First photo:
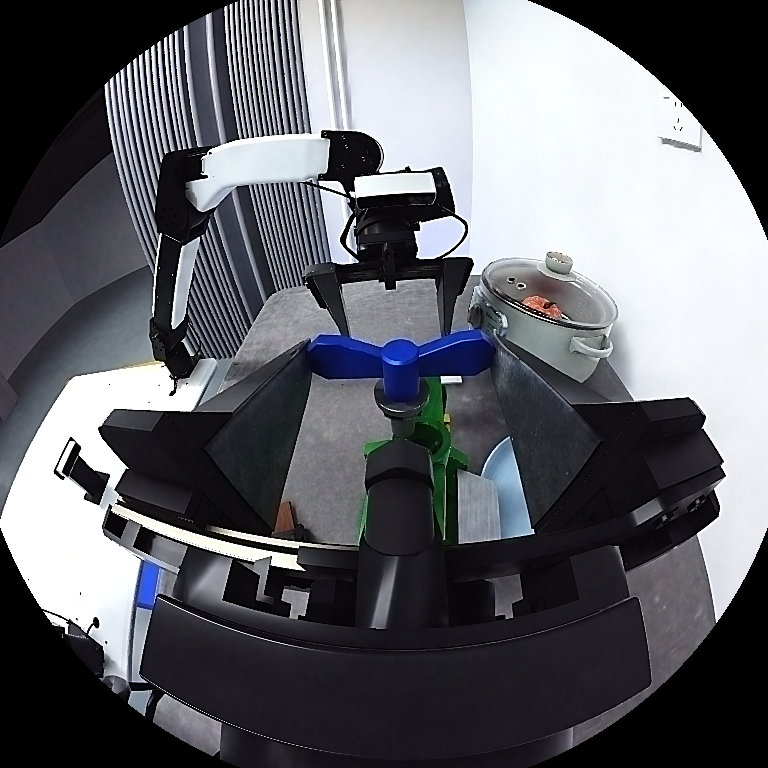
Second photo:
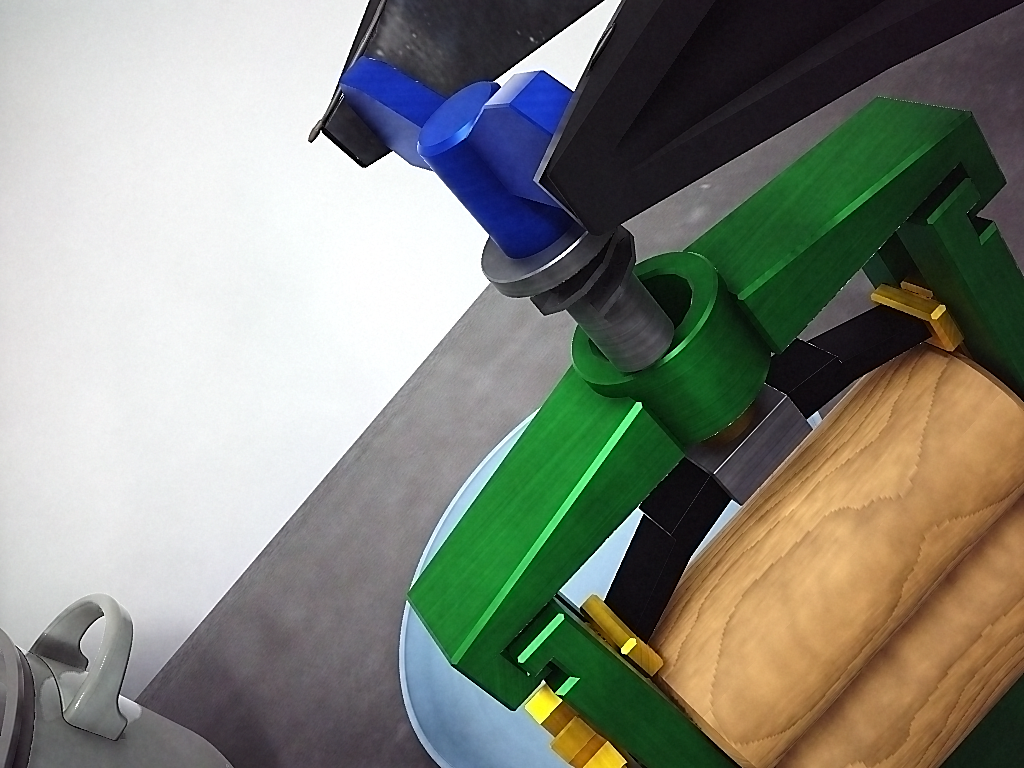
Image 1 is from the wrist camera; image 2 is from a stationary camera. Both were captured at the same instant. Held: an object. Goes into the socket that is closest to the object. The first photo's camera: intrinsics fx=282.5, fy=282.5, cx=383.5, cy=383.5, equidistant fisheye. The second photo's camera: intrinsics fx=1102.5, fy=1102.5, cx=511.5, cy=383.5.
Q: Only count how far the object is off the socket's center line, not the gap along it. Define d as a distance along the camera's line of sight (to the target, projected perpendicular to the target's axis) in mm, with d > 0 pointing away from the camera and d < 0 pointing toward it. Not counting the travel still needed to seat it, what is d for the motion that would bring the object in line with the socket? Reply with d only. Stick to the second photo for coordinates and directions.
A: 11
